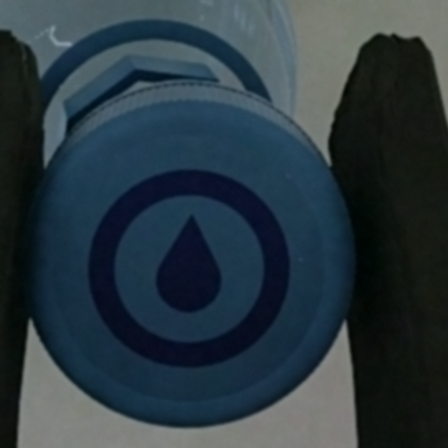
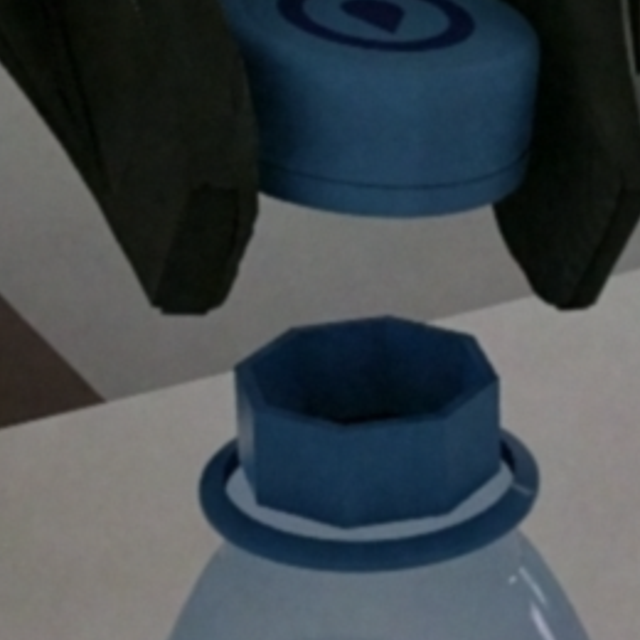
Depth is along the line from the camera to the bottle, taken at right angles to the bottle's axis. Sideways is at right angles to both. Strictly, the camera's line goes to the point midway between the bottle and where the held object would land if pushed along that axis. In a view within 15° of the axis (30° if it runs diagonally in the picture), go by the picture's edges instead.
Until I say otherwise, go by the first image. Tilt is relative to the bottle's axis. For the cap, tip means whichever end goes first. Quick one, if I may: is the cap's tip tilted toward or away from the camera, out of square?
Away
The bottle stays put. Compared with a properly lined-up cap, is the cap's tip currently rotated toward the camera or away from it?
The tip is rotated 7.2° away from the camera.
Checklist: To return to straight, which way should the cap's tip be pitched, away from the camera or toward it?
The tip should be pitched 7.2° toward the camera.
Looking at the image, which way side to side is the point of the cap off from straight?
Right
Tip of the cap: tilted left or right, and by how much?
Right by 4.8°
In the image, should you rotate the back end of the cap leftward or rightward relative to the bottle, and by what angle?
Rightward, 4.8°
